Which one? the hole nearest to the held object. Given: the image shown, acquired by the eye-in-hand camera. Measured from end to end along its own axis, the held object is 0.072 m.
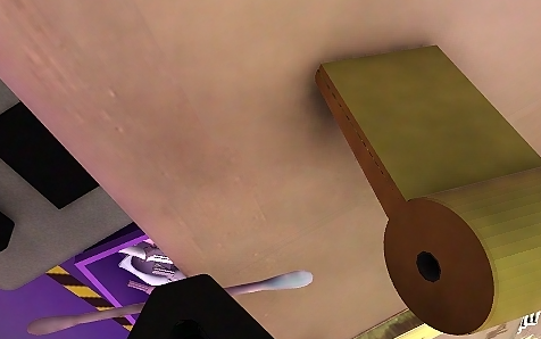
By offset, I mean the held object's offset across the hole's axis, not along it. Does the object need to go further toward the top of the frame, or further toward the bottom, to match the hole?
Further toward the bottom
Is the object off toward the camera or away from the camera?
away from the camera
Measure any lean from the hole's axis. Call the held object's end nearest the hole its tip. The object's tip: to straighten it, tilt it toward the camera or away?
Away, by 9°.
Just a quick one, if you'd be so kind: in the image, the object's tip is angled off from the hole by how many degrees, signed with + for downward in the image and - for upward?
+5°
